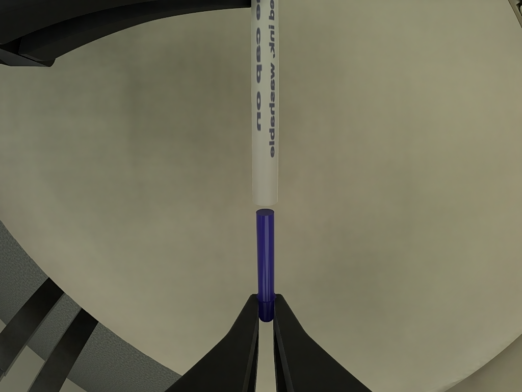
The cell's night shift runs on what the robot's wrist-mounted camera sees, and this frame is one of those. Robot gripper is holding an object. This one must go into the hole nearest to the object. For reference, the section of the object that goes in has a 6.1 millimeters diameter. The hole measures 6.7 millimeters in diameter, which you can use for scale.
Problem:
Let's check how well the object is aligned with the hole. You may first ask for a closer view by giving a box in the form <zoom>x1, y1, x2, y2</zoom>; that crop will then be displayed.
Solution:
<zoom>210, 180, 330, 300</zoom>
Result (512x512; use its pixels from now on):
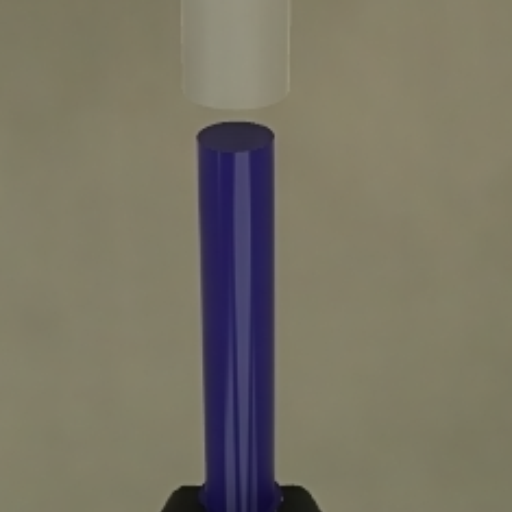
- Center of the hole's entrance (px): (235, 89)
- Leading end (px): (235, 136)
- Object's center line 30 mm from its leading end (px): (239, 442)
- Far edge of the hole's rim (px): (235, 74)
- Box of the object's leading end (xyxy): [196, 121, 274, 152]
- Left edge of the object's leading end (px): (196, 136)
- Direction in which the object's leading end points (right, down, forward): [-0.02, -0.94, -0.34]
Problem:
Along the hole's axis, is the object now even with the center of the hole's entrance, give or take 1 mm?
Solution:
No
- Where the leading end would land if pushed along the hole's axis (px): (235, 98)
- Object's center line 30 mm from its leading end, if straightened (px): (234, 440)
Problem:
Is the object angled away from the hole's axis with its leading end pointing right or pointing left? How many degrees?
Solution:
Left, 1 degree
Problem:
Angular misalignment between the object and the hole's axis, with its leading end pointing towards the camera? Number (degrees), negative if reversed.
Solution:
0
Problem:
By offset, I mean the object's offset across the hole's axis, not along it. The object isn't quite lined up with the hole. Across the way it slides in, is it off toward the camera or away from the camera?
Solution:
toward
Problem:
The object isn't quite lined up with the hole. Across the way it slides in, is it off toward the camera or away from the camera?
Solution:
toward
